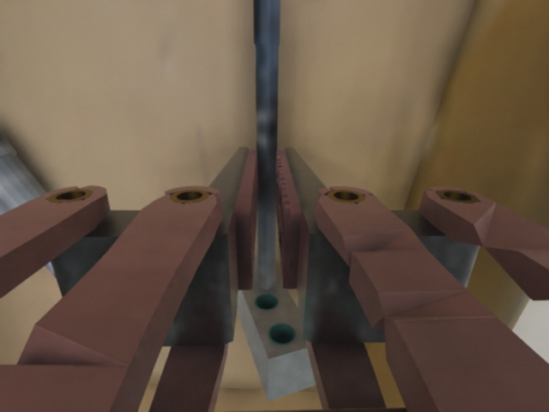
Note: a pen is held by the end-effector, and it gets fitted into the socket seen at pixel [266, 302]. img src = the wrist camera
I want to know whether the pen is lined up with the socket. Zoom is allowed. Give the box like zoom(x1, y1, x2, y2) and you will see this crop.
zoom(200, 230, 310, 340)
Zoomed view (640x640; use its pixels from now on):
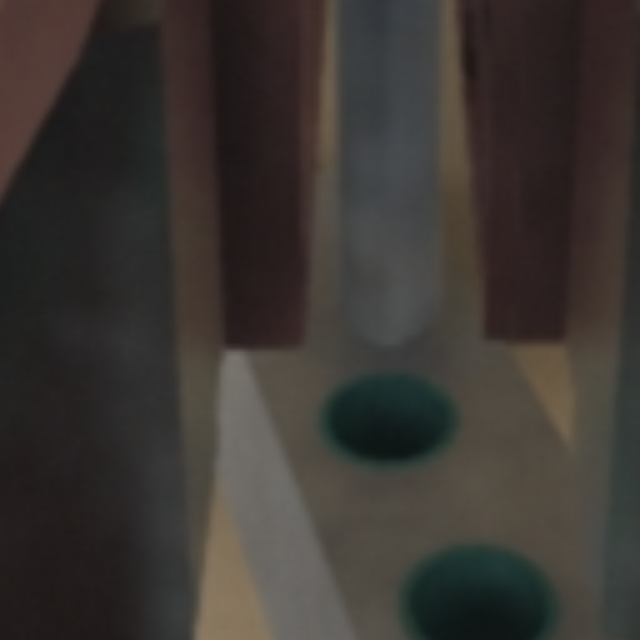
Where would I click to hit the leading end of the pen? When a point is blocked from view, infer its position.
(389,317)
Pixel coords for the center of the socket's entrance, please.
(388,419)
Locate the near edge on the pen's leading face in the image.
(388,351)
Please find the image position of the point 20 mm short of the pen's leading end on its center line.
(389,88)
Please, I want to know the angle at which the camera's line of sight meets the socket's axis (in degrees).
49°
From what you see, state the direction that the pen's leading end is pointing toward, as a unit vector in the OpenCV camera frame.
[-0.01, 0.92, 0.38]
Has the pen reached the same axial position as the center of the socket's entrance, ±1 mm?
Yes
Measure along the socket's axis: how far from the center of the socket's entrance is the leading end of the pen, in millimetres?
0.5 mm
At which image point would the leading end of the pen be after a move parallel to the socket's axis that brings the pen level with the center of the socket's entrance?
(389,323)
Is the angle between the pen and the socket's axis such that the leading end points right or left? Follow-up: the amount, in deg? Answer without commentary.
Right, 1°
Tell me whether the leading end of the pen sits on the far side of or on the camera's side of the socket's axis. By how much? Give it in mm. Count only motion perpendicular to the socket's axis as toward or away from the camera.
Far side, 10.6 mm
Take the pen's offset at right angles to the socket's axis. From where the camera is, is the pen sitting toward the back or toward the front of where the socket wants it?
back
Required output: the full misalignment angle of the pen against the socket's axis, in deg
1°
